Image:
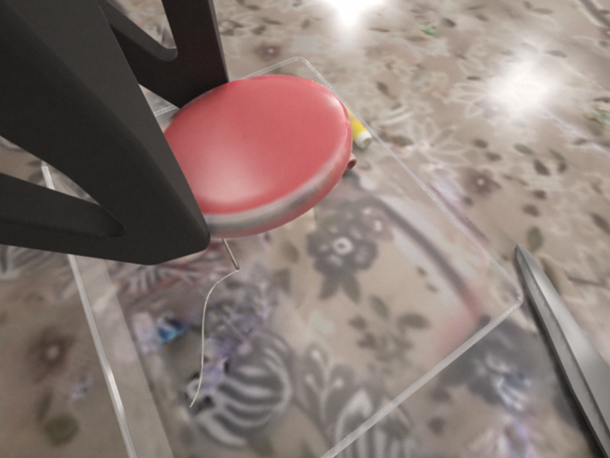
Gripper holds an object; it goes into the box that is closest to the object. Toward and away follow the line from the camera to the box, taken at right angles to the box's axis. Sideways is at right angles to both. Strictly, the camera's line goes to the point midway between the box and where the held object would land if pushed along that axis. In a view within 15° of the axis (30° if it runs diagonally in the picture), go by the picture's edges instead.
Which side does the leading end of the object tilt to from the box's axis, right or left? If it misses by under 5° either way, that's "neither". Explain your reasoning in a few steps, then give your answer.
Leading end at (252, 153)
10 mm back along its center line: (237, 120)
If it were straight, that would be at (244, 123)
The difference has a component of 5.8 px left
At about 4.79 px/mm, that's 5.8 / 4.79 = 1.2 mm
Its top leans asin(1.2 / 10) = 7° that way, so its leading end points right
So: Right
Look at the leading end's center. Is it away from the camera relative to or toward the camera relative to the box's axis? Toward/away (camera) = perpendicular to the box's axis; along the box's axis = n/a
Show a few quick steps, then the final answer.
Leading end at (252, 153), box at (260, 221)
Gap along the axis ≈ 15.4 mm
Pushed straight in, it lands at (263, 190)
Its miss has a component of 28.7 px away from the camera
Scale that way ≈ 3.2 px/mm
Offset = 28.7 / 3.2 = 9.0 mm
So: Away
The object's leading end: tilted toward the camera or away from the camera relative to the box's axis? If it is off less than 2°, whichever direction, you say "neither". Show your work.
If it were straight, the object would be seen about 41° from end-on
It's seen about 49° from end-on
Its top leans 49 - 41 = 8° away from the camera, so its leading end points toward the camera
So: Toward
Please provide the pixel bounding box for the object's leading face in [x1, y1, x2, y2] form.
[153, 89, 352, 241]
